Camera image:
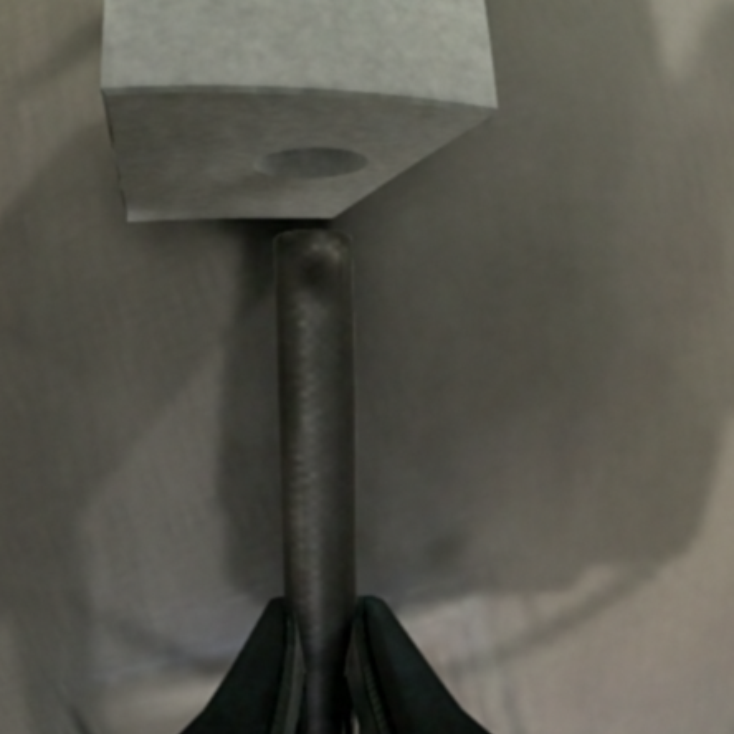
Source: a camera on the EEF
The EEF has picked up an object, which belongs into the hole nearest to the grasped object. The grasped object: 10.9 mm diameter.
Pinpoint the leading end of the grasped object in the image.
(312, 235)
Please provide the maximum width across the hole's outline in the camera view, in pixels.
115 px
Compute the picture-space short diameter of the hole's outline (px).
30 px
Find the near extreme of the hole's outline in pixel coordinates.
(310, 147)
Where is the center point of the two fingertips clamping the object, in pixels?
(320, 631)
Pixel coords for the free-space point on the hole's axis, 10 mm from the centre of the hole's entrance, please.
(313, 236)
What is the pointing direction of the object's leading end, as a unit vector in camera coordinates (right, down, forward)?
[-0.03, -0.99, -0.15]
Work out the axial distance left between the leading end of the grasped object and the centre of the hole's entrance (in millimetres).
9 mm
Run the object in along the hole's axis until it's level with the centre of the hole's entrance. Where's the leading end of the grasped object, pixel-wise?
(310, 172)
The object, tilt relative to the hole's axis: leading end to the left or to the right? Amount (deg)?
Right, 1 degree
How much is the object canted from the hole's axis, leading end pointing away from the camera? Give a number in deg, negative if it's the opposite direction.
0
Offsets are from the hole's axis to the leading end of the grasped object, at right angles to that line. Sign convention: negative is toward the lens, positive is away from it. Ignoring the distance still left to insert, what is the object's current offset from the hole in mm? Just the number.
4
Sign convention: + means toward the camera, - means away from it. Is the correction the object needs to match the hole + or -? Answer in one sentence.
The correction is +.
